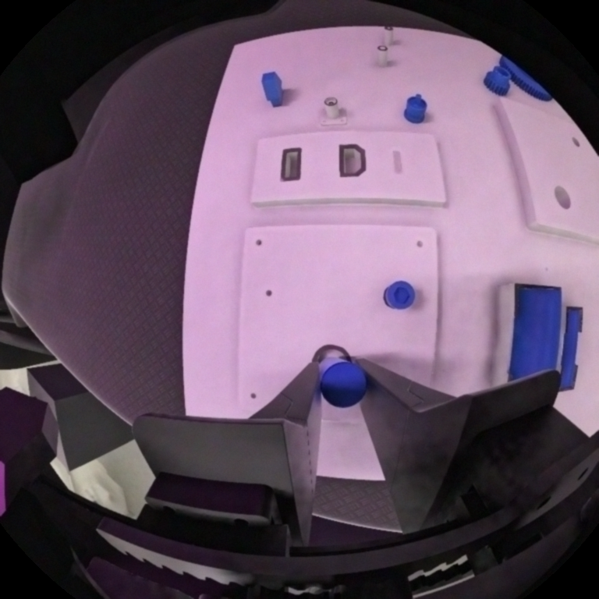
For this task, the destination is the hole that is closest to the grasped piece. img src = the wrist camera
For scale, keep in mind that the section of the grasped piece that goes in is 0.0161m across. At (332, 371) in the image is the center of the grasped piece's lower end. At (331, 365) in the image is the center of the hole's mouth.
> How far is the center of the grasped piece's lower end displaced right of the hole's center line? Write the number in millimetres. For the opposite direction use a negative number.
0.6

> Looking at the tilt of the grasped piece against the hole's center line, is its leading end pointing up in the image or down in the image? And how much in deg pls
Down, 9°

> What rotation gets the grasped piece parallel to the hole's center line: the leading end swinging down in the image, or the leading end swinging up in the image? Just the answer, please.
Up

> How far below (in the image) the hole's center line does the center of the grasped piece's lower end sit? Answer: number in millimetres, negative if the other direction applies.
3.1

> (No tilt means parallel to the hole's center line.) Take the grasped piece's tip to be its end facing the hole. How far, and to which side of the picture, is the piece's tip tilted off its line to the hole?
10° to the left

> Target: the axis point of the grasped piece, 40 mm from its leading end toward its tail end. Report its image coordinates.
(340, 381)

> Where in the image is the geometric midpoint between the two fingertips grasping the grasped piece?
(333, 372)

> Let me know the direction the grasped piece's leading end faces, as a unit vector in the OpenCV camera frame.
[0.05, 0.18, 0.98]

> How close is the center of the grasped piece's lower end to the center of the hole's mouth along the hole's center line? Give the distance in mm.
Can't tell exactly from nearly end-on: roughly 0 to 6 mm. A look from the side would help.

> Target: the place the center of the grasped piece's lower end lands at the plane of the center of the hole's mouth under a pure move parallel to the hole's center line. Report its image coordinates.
(332, 370)
